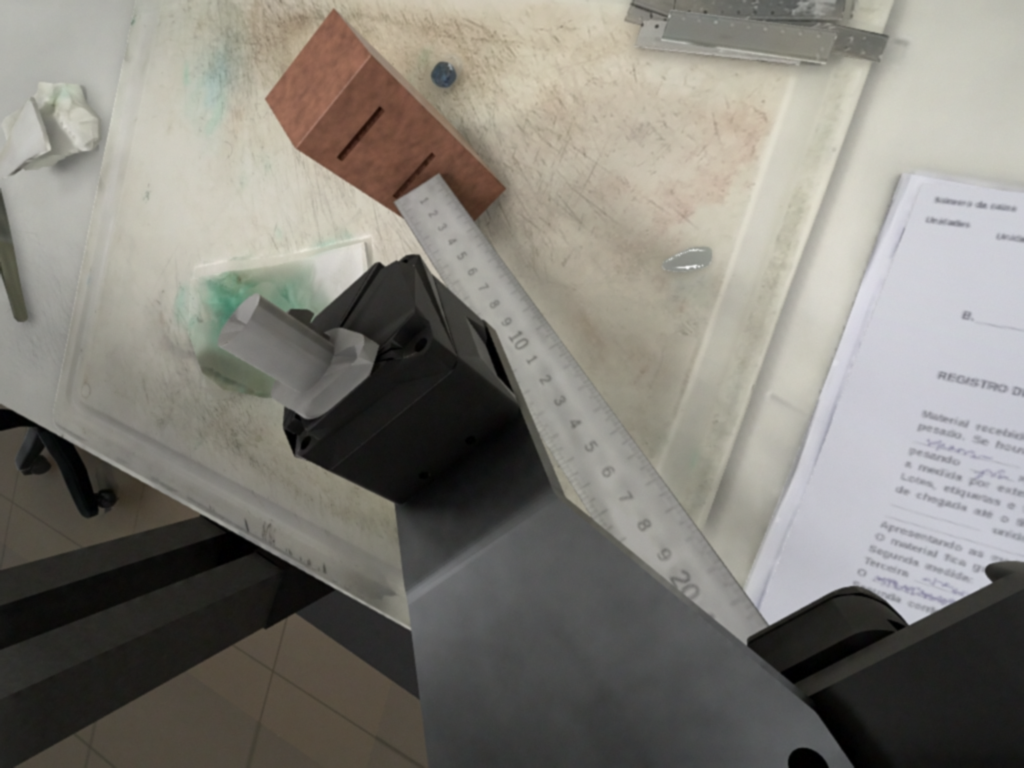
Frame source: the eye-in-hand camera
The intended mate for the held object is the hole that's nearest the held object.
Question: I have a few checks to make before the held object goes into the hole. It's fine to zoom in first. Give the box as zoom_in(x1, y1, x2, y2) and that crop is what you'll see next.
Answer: zoom_in(340, 80, 580, 320)
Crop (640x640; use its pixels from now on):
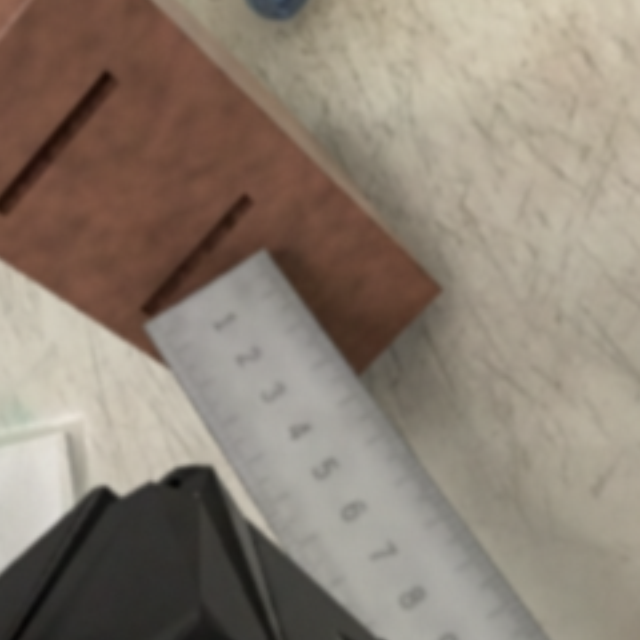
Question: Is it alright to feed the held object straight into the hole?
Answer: No. Swing the held object's tail end 5° further from the camera, pivoting on its leading end. Twist it 18° anticlockwise, as seen from its tail end. Move the held object 0.0023 m to the right. Then slide it straight in.
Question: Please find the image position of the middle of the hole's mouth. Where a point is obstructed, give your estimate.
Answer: (197, 256)
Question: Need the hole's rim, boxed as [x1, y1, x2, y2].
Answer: [139, 192, 255, 317]
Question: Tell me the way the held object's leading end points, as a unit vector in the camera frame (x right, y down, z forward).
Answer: [-0.47, -0.75, 0.47]
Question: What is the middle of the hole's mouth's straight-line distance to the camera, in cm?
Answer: 27.2 cm
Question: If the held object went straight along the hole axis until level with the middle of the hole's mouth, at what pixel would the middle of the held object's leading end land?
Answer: (187, 265)
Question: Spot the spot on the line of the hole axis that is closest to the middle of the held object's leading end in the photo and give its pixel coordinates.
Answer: (214, 279)
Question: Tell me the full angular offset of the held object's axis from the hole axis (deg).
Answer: 5°
